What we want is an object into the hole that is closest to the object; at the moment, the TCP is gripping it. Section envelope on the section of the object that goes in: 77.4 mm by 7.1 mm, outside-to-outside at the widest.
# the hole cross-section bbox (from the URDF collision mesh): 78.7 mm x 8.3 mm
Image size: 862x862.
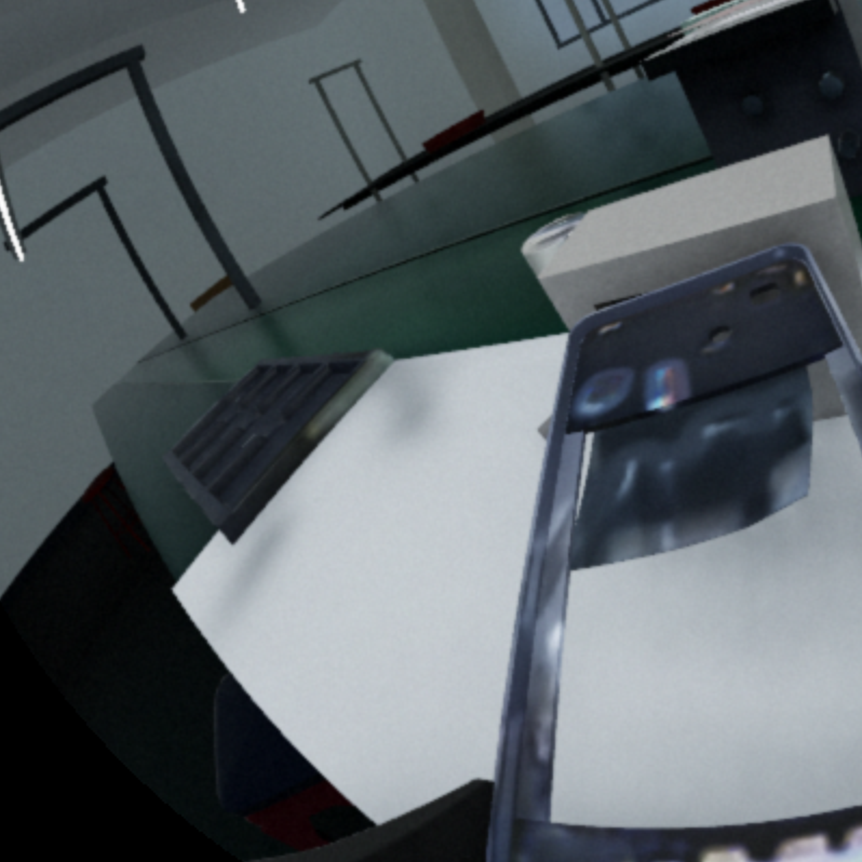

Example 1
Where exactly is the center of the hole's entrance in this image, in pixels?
(696, 291)
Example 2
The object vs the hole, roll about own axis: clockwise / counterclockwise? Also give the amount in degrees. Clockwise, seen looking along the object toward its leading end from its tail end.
Clockwise, 1.5 degrees
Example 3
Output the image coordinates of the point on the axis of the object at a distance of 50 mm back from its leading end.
(698, 404)
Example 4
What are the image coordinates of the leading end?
(686, 288)
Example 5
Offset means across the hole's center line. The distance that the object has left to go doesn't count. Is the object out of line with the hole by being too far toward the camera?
Yes
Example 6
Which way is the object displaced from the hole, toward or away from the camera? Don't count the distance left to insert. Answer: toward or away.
toward
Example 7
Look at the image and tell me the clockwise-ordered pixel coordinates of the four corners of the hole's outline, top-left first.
(593, 304), (807, 252), (814, 274), (603, 322)
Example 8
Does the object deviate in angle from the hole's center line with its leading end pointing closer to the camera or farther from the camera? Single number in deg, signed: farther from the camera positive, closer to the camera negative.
6.3
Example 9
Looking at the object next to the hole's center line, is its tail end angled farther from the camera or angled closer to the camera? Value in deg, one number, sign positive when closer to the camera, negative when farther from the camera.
6.3
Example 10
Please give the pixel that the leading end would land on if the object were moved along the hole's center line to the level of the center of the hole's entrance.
(693, 269)
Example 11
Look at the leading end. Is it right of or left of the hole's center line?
Left
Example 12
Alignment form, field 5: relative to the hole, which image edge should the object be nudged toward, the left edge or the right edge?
Right edge
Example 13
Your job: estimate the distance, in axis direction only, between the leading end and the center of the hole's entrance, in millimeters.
10.6 mm
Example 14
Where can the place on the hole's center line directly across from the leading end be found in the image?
(690, 311)
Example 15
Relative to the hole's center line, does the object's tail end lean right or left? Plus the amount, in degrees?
Right, 13.4 degrees
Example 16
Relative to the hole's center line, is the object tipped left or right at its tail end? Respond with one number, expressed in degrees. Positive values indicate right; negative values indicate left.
13.4
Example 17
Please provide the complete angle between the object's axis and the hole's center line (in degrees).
14.8 degrees
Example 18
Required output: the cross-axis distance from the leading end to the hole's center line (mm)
8.7 mm
